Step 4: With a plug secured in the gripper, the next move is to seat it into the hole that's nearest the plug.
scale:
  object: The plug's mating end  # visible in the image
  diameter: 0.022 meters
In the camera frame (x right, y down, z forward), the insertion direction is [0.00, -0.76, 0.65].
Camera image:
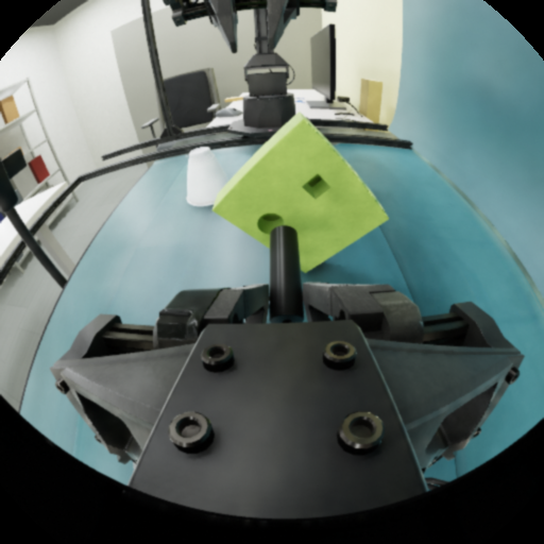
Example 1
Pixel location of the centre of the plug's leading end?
(283, 234)
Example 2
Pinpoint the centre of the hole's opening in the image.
(270, 224)
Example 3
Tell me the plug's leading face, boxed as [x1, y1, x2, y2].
[269, 224, 297, 243]
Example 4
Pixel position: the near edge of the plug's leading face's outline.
(283, 224)
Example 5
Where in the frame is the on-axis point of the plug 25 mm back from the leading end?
(284, 260)
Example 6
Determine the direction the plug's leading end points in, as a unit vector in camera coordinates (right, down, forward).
[0.00, -0.84, 0.55]
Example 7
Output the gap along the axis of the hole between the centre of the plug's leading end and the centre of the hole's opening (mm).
17.8 mm
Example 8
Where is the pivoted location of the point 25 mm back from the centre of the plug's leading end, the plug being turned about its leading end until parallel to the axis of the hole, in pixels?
(285, 257)
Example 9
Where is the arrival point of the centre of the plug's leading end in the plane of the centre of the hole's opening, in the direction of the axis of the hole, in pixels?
(282, 221)
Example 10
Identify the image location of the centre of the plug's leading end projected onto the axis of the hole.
(270, 237)
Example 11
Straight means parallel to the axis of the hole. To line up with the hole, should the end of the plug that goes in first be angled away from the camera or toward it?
away
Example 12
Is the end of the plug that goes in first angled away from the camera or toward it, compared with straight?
toward
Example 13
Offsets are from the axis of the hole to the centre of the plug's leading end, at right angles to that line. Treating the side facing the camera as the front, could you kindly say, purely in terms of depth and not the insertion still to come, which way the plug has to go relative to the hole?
Toward the back
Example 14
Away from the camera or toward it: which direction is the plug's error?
Toward the camera.
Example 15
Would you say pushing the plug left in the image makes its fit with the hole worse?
No
